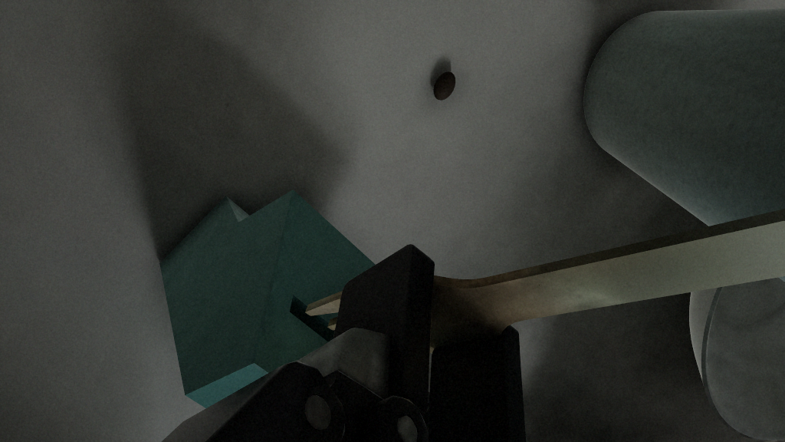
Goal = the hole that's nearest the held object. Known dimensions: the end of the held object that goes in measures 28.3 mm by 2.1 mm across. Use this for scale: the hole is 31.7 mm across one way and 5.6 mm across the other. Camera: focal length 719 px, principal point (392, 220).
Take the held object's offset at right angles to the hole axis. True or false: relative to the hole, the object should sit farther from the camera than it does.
True

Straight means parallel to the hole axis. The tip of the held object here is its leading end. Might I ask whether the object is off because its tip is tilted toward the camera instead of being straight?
No

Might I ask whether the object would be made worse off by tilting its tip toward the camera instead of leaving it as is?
No

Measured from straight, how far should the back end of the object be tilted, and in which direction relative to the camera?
16°, away from the camera

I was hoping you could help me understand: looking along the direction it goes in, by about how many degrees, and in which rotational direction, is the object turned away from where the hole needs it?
2° counterclockwise

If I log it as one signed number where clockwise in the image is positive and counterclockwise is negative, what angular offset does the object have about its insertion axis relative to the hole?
-2°

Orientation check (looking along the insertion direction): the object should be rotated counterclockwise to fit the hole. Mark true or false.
False

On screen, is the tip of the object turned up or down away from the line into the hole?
up

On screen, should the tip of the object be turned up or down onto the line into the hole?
down
